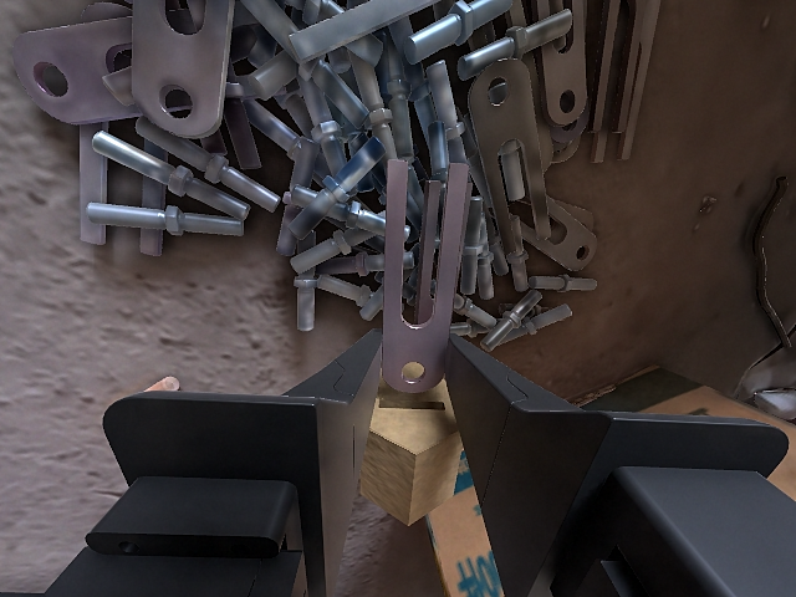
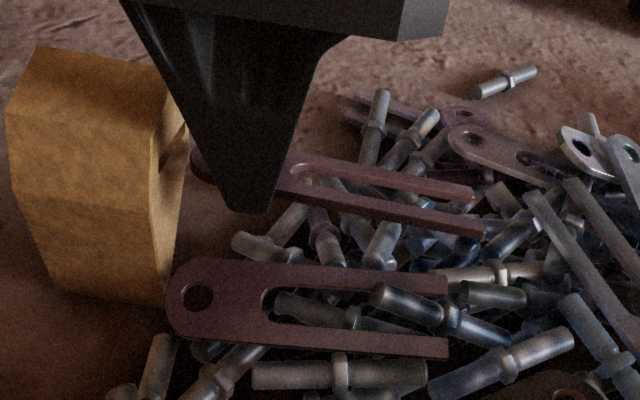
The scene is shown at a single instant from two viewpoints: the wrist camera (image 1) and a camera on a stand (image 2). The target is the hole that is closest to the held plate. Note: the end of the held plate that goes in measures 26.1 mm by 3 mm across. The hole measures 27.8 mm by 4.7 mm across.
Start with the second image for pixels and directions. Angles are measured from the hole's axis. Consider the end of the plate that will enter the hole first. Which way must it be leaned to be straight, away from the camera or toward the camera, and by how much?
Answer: Away from the camera, 1.6°

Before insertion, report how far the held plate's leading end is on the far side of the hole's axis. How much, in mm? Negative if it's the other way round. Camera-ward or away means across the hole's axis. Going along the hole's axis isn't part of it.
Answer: 1

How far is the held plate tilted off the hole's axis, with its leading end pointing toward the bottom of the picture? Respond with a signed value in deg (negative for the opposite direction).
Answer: -1.4

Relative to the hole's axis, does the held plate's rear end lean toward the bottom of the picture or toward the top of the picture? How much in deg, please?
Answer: Down, 1.4 degrees

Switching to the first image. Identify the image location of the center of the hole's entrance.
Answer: x=411, y=404

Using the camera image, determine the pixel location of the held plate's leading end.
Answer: x=411, y=391

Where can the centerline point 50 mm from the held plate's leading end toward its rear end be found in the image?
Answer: x=419, y=274

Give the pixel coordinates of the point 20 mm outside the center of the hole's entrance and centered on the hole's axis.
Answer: x=415, y=364

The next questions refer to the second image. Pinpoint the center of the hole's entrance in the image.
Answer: x=172, y=145

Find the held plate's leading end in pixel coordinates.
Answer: x=191, y=153

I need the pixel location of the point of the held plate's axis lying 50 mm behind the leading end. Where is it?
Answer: x=357, y=187

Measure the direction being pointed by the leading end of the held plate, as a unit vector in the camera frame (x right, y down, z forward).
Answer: [-0.98, -0.20, -0.05]

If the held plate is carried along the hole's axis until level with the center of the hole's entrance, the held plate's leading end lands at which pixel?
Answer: x=172, y=150

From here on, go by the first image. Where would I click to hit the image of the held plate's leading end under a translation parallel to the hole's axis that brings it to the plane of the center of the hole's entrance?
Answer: x=410, y=401

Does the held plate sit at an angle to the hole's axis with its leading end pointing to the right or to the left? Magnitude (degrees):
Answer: Right, 1.0 degrees

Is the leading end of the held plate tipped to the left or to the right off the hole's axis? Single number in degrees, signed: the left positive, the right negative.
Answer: -1.0
